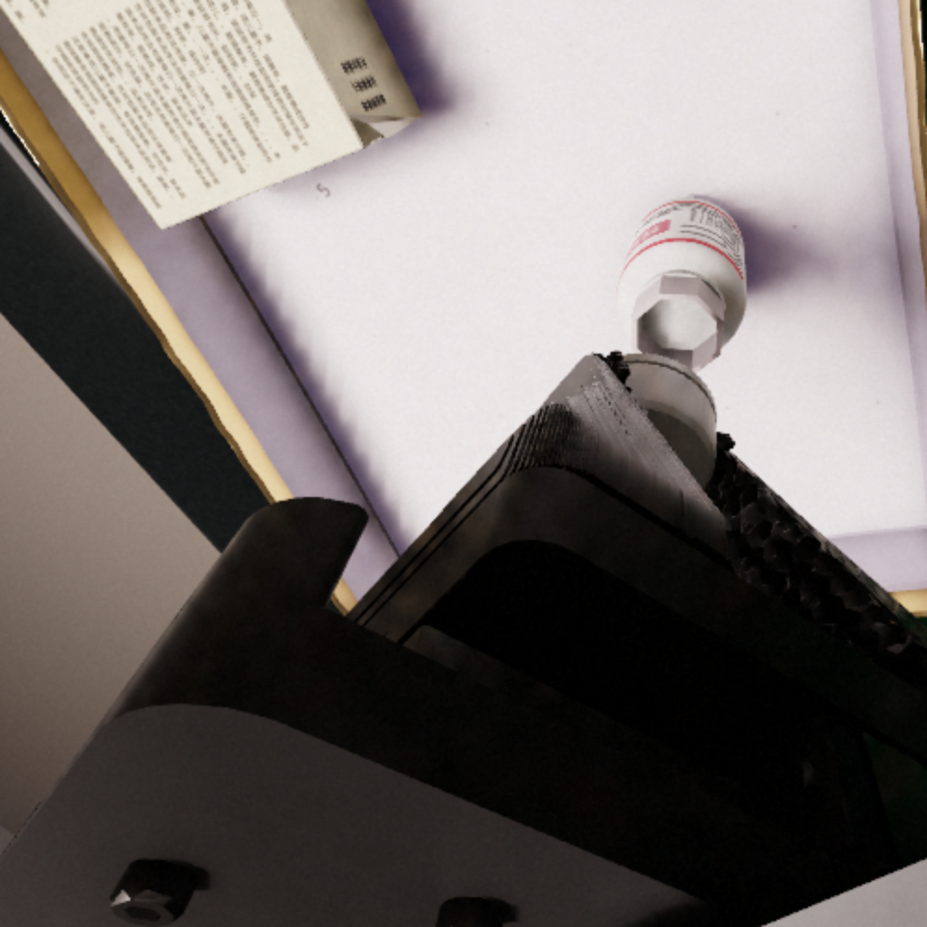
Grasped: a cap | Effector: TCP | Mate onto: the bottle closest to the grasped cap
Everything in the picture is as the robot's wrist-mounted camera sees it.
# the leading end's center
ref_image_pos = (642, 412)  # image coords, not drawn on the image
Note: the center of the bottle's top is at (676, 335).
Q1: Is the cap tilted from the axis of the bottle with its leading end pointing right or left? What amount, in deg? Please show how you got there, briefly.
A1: Leading end at (642, 412)
10 mm back along its center line: (639, 445)
If it were straight, that would be at (637, 441)
The difference has a component of 1.6 px right
At about 5.21 px/mm, that's 1.6 / 5.21 = 0.3 mm
Its rear end leans asin(0.3 / 10) = 2° that way, so its leading end points left
So: 2° left
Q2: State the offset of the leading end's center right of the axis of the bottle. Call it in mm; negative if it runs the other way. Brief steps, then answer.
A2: Leading end at (642, 412), bottle at (676, 335)
Gap along the axis ≈ 38.0 mm
Pushed straight on, it lands at (657, 326)
Its miss has a component of 19.9 px left
Scale that way ≈ 3.99 px/mm
Offset = 19.9 / 3.99 = 5.0 mm
So: -5.0
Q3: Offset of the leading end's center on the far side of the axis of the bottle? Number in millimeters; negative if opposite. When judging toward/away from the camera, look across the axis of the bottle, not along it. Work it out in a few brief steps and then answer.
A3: Leading end at (642, 412), bottle at (676, 335)
Gap along the axis ≈ 38.0 mm
Pushed straight on, it lands at (657, 326)
Its miss has a component of 6.7 px toward the camera
Scale that way ≈ 3.53 px/mm
Offset = 6.7 / 3.53 = 1.9 mm
So: -1.9
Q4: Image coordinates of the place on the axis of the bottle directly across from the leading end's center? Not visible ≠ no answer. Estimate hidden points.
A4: (665, 423)
